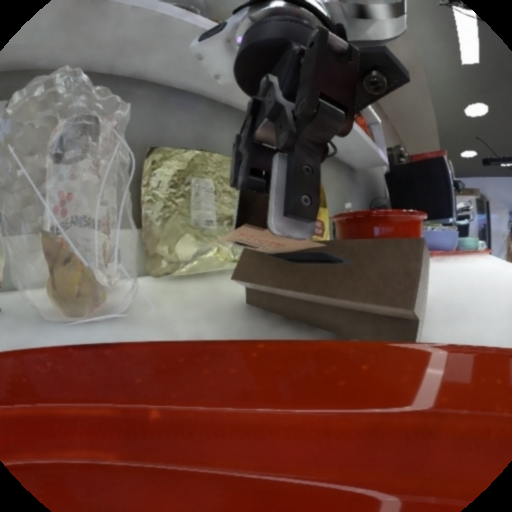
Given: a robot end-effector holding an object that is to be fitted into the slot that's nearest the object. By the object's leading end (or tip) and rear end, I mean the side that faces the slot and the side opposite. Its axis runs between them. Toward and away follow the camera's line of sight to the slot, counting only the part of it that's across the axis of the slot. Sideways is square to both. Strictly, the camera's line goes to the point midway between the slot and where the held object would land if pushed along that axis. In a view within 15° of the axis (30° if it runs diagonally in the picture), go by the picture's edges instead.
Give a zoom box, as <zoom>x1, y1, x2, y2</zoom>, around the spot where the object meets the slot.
<zoom>180, 110, 440, 370</zoom>
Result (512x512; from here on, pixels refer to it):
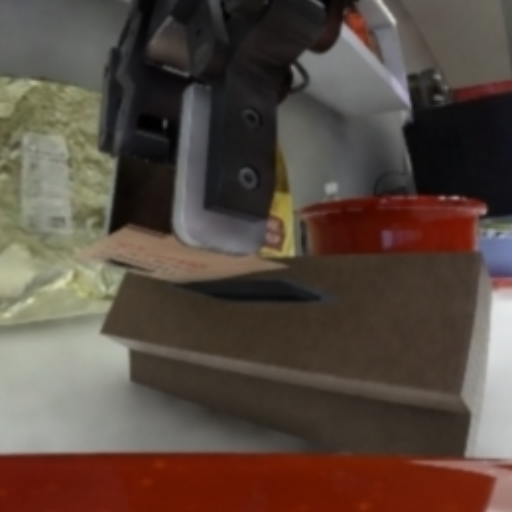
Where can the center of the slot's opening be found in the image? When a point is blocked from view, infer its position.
x=234, y=290
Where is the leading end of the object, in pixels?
x=225, y=277
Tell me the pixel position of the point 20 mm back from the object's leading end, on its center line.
x=166, y=262
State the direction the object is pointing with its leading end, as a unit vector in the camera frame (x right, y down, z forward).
[0.92, 0.20, 0.34]
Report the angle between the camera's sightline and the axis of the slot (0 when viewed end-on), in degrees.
49
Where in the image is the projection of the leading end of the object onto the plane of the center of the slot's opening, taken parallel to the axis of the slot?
x=248, y=294
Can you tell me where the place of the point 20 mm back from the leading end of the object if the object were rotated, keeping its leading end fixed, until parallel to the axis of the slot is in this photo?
x=181, y=244
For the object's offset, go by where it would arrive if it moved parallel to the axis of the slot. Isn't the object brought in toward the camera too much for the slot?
Yes
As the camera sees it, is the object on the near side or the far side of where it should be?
the near side
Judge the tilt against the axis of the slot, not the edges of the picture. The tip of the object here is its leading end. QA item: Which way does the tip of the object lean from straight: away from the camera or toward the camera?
The tip leans 8° toward the camera.
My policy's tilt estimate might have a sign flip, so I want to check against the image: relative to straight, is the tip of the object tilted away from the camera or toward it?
The tip is tilted toward the camera.
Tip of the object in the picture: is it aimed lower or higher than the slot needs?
higher
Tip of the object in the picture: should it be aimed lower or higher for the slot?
lower
